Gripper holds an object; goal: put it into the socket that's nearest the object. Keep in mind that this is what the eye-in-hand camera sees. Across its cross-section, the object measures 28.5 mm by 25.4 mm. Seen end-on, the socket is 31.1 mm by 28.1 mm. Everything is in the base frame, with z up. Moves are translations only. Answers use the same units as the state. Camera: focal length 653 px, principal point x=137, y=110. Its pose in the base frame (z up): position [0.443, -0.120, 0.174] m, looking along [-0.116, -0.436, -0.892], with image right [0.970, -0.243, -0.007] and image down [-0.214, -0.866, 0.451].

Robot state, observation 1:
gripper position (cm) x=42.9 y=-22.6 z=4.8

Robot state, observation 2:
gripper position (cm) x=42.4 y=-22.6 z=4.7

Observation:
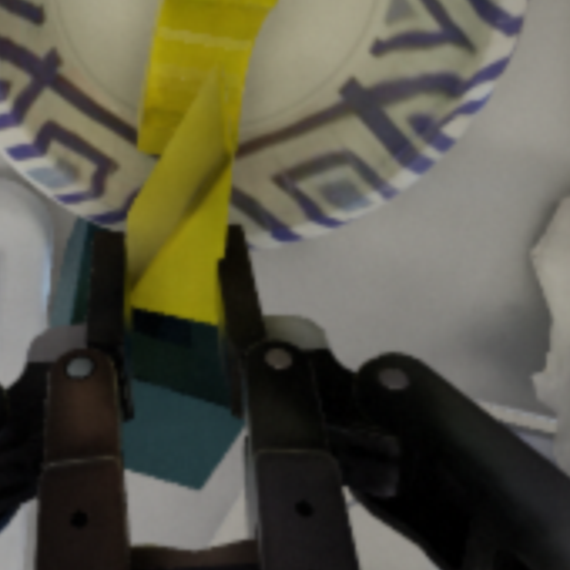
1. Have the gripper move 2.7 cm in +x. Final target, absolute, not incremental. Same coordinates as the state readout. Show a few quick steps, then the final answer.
Now at x=42.4 y=-22.6 z=4.7
Move by x=2.7 y=0.0 z=0.0
x: 42.4 + 2.7 = 45.1
y: -22.6 + 0.0 = -22.6
z: 4.7 + 0.0 = 4.7
So: x=45.1 y=-22.6 z=4.7
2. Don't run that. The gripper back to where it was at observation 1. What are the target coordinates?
x=42.9 y=-22.6 z=4.8
